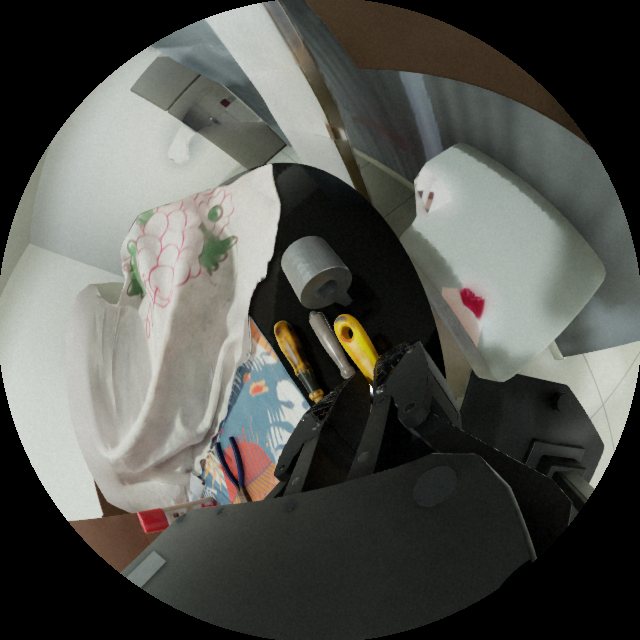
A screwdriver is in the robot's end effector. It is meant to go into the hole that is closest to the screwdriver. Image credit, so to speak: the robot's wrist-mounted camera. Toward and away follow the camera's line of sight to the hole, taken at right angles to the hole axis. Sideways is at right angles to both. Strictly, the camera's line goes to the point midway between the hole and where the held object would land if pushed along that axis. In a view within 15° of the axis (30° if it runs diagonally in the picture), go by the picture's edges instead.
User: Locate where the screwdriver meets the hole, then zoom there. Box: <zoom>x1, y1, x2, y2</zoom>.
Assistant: <zoom>280, 250, 400, 370</zoom>
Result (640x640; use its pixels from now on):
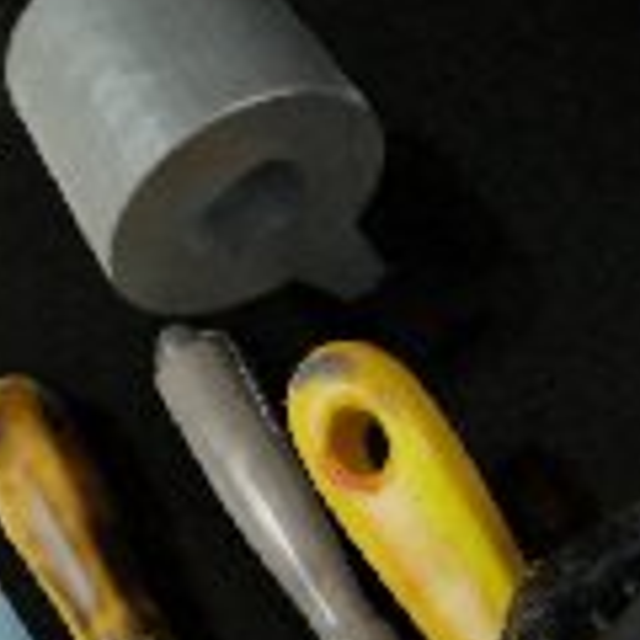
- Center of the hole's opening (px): [251, 211]
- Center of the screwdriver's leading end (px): [316, 351]
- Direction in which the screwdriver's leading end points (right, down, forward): [-0.47, -0.78, 0.41]
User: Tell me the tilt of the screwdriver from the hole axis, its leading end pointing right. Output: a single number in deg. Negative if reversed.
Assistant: 0
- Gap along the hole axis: 25.5 mm
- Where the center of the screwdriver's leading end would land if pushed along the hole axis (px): [234, 224]
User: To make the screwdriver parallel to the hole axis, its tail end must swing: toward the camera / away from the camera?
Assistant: Toward
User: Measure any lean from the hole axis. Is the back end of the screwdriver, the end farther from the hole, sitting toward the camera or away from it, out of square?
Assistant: Away from it
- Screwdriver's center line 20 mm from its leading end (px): [391, 468]
